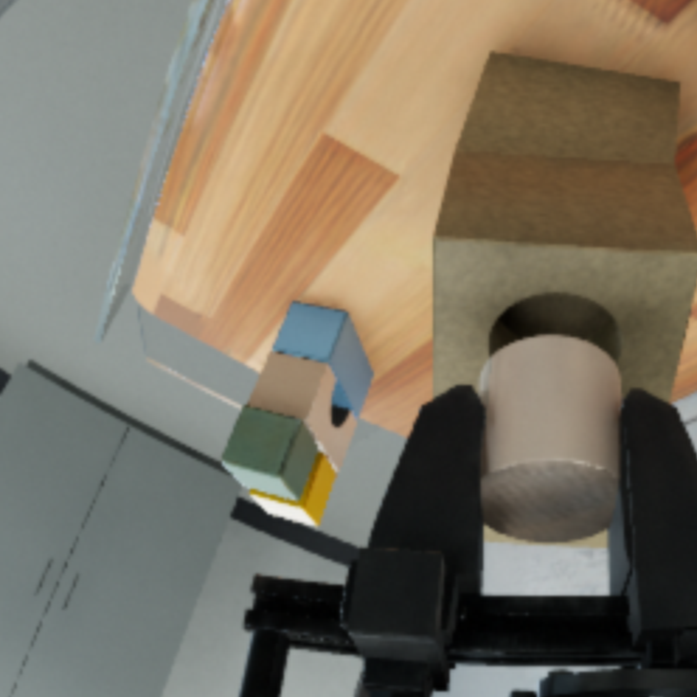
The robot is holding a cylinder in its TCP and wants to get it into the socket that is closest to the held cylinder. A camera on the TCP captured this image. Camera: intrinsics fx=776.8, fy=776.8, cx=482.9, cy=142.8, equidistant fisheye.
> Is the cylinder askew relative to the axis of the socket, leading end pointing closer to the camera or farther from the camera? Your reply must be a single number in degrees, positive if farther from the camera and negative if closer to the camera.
-6
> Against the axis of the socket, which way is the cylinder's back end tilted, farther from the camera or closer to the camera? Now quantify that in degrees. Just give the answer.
farther, 6°
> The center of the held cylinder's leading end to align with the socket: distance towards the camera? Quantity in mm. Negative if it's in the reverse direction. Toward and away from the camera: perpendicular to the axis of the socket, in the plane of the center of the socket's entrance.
-1
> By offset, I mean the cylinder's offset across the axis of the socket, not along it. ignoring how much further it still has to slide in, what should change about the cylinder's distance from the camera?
make it farther
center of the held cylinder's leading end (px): (549, 382)
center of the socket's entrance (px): (555, 346)
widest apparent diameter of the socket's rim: 134 px
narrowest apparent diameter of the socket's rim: 102 px
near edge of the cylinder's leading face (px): (549, 333)
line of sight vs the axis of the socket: 39°
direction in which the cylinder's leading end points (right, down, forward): [0.06, -0.51, 0.86]
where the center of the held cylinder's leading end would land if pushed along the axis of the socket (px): (550, 341)
